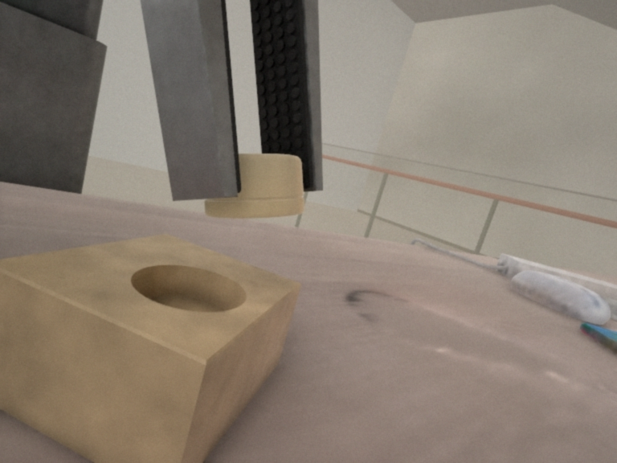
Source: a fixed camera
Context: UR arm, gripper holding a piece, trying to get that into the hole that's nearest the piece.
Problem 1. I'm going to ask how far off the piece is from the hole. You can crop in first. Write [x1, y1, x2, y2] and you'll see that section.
[160, 120, 440, 400]
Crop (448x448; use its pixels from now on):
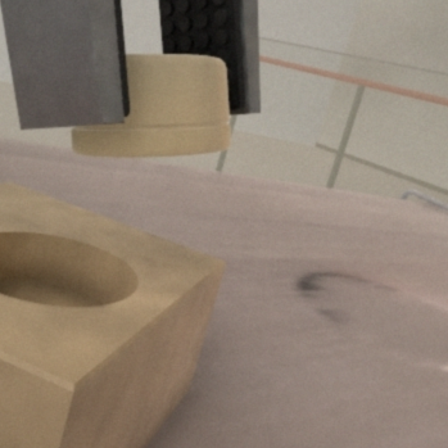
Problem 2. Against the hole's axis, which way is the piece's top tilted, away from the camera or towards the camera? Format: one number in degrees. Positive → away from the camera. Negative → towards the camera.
5
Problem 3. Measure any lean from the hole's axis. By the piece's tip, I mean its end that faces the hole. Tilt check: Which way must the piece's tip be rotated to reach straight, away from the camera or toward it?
The tip must be rotated 5° away from the camera.
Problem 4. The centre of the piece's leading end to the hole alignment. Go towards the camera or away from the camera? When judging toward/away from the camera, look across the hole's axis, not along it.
towards
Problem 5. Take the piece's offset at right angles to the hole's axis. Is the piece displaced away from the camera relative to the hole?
Yes
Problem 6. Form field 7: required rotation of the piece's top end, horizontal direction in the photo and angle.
Right, 16°
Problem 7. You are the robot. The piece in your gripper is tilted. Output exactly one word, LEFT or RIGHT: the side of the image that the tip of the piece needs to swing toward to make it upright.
LEFT
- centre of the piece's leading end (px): [153, 149]
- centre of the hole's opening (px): [51, 265]
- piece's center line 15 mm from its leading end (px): [150, 70]
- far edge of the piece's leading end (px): [152, 143]
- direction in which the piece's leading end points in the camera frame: [0.01, 0.99, 0.14]
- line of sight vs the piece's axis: 85°
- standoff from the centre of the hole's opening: 22.3 mm
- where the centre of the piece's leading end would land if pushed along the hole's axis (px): [125, 256]
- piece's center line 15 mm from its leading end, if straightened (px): [173, 73]
